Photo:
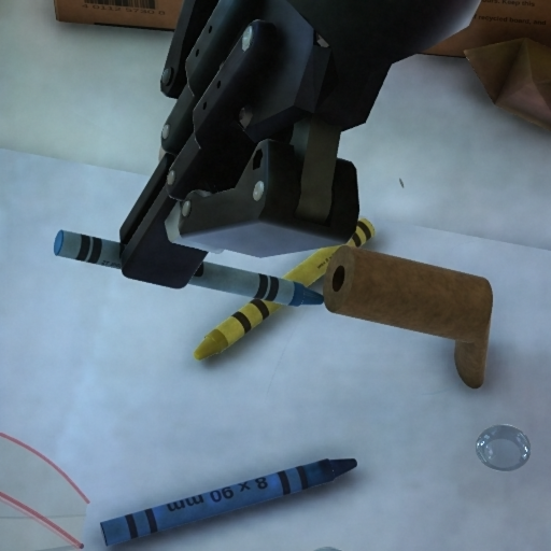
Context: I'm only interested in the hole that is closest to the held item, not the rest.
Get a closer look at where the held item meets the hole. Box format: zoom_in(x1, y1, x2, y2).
zoom_in(250, 240, 390, 380)
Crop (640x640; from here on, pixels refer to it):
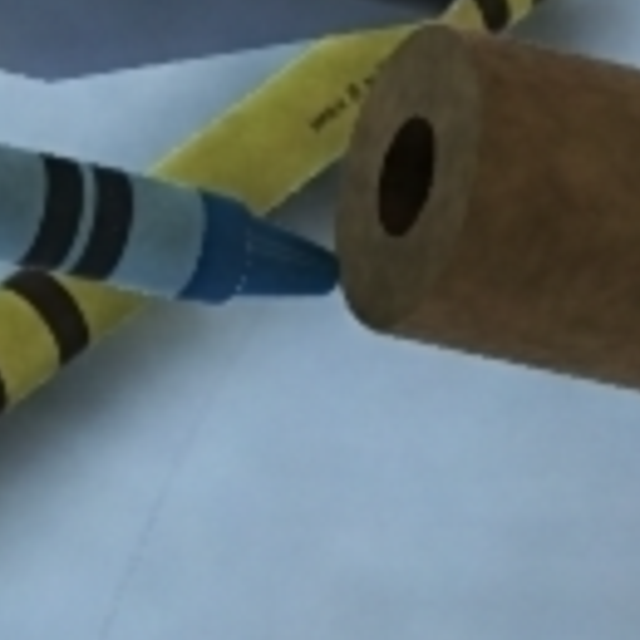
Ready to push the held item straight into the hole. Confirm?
No. Move the held item 7.9 mm up in the image and 1.6 mm toward the camera. Then guide it straight in.
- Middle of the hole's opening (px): (406, 176)
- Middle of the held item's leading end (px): (337, 276)
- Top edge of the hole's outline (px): (420, 115)
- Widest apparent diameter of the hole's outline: 125 px
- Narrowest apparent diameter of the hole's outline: 52 px
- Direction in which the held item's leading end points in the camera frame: [0.90, 0.20, 0.40]
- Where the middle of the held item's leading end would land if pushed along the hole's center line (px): (372, 283)
